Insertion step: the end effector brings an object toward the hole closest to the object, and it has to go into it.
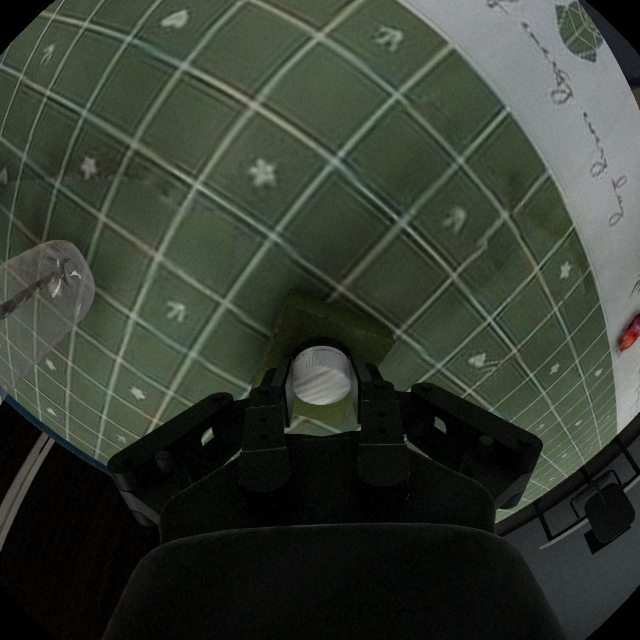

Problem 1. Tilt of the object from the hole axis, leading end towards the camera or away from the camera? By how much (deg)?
5° towards
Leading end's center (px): (321, 366)
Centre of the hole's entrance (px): (321, 362)
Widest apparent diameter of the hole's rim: 61 px
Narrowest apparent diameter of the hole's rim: 47 px
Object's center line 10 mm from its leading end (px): (321, 379)
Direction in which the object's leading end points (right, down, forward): [-0.03, -0.58, 0.81]
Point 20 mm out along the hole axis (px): (322, 386)
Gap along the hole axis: 4 mm
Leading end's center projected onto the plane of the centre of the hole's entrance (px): (321, 362)
